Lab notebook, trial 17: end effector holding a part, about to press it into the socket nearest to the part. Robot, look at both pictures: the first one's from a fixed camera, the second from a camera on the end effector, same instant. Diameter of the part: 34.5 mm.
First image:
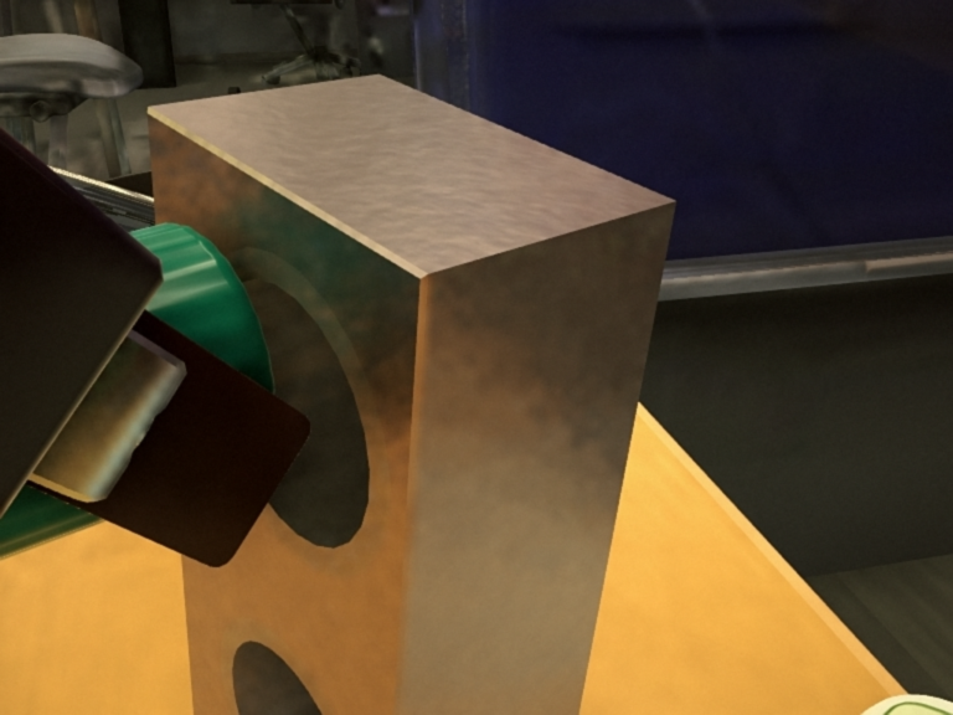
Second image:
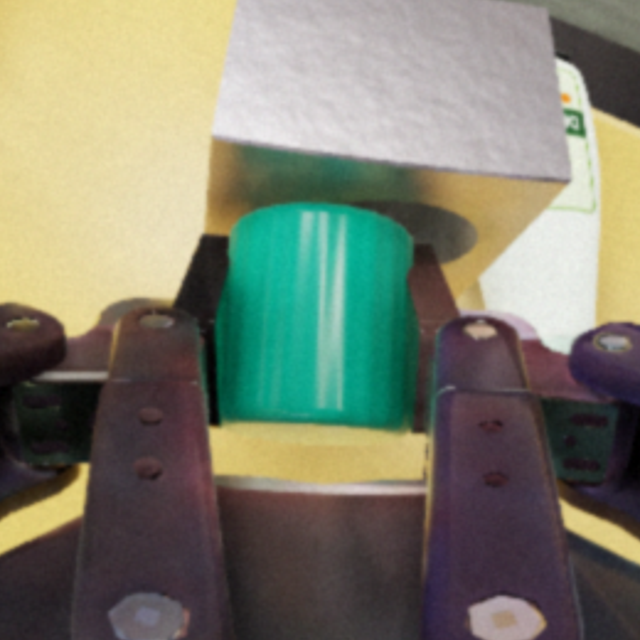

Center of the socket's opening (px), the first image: [286, 416]
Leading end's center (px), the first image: [211, 345]
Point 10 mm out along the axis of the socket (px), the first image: [218, 440]
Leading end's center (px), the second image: [321, 237]
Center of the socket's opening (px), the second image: [385, 240]
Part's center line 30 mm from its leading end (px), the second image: [313, 390]
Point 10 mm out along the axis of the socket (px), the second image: [384, 286]
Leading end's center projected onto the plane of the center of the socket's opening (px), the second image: [322, 221]
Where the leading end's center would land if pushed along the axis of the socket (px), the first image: [233, 338]
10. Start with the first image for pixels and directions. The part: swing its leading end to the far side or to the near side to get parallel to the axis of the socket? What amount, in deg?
0°
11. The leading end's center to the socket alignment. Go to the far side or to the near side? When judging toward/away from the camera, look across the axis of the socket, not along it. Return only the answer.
Near side
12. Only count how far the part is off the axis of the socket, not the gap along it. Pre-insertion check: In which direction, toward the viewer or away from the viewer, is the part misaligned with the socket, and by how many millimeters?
Away from the viewer, 7.9 mm
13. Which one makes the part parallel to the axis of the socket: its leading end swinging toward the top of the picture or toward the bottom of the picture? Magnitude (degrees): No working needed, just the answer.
Down, 1°
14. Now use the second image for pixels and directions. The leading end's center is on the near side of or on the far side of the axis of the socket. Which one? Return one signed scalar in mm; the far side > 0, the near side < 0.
-7.7
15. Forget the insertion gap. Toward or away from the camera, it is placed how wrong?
Too much toward the camera
